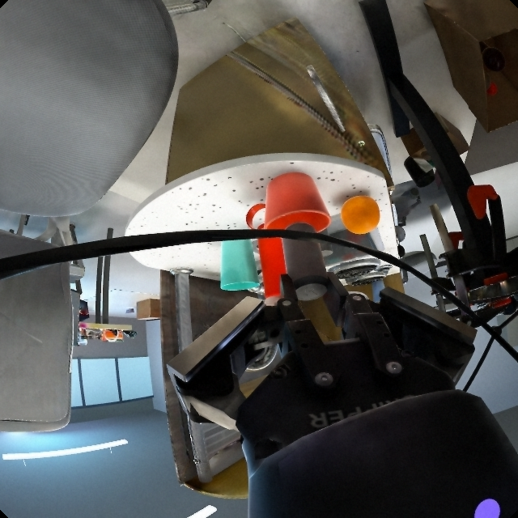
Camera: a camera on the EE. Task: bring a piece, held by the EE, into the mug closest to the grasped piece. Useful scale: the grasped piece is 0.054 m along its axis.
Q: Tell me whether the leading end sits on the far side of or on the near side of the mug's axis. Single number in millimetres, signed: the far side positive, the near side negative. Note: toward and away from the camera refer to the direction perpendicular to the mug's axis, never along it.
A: -14.1
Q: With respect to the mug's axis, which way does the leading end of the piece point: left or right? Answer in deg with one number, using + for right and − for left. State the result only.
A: -1.7
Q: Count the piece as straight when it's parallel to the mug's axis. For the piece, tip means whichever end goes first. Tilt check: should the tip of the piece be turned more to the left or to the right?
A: right
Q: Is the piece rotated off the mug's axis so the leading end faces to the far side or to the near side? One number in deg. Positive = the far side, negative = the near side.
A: 21.1
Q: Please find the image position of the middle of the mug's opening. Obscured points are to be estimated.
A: (298, 226)
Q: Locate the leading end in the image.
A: (298, 232)
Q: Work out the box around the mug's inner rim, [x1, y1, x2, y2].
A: [266, 211, 328, 237]
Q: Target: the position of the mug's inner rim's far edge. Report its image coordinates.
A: (299, 237)
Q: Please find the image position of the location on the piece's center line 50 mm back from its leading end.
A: (309, 287)
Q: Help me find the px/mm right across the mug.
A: 1.2
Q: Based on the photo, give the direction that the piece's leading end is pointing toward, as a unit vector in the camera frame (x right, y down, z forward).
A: [-0.05, -0.79, 0.61]
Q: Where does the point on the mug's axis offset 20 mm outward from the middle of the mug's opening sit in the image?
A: (301, 248)
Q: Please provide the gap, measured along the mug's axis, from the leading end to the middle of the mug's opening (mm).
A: 11.2 mm
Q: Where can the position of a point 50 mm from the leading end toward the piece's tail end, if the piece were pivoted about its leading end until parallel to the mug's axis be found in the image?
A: (308, 295)
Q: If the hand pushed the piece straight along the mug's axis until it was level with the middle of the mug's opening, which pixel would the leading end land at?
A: (296, 219)
